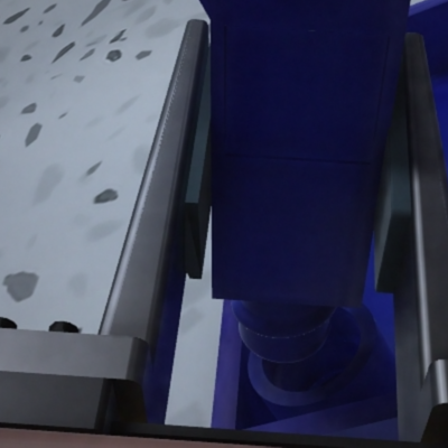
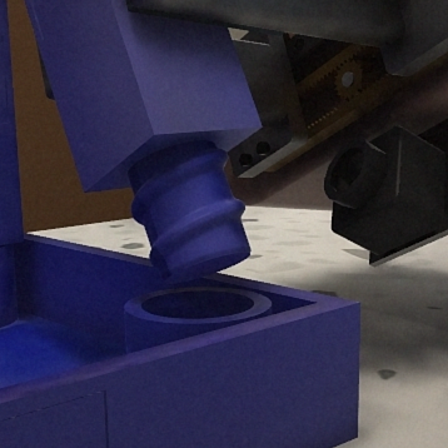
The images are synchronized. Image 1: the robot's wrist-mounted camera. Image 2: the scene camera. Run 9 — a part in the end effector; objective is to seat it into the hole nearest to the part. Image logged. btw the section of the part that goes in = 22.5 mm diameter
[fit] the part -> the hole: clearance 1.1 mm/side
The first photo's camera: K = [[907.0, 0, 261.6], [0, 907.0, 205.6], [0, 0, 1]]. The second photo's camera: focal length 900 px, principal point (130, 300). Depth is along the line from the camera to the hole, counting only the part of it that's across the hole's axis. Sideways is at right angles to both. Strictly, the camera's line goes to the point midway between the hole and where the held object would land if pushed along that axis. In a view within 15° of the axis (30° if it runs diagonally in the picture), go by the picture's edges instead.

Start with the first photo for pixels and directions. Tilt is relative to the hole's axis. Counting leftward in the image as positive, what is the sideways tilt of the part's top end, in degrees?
-24°
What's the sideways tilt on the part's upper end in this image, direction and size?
Right, 24°
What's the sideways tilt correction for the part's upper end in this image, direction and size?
Left, 24°
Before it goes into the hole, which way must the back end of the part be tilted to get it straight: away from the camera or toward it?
The back end must be tilted 14° away from the camera.
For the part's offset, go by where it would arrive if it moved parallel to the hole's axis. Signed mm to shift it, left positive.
-3.0 mm
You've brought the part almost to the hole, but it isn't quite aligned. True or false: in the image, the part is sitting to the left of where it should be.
True
